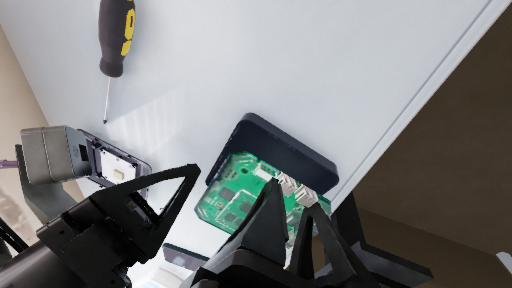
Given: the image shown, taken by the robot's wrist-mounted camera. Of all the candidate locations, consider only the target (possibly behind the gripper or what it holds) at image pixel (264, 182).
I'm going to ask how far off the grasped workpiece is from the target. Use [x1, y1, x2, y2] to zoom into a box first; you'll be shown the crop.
[160, 28, 420, 288]
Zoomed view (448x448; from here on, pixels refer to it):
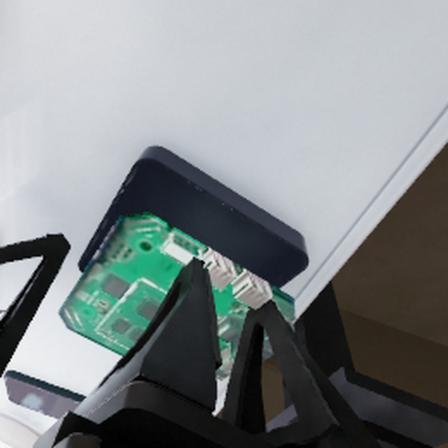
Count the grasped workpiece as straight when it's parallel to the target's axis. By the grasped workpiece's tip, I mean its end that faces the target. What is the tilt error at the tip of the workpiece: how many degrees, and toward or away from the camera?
3° away from the camera
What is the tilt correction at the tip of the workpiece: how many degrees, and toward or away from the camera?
3° toward the camera
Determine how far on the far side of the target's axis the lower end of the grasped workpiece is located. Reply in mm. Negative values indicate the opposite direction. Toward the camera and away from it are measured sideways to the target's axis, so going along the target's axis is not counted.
7.4
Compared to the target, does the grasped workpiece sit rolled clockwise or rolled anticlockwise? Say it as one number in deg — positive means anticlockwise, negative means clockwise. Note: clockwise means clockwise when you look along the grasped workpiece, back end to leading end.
-1
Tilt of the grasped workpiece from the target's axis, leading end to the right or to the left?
left
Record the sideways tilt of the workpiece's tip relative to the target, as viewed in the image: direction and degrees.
Left, 4°
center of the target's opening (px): [179, 265]
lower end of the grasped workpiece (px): [168, 313]
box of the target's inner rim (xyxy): [75, 153, 314, 343]
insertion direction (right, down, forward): [0.23, -0.53, 0.81]
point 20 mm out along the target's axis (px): [172, 290]
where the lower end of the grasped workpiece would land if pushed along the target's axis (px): [178, 274]
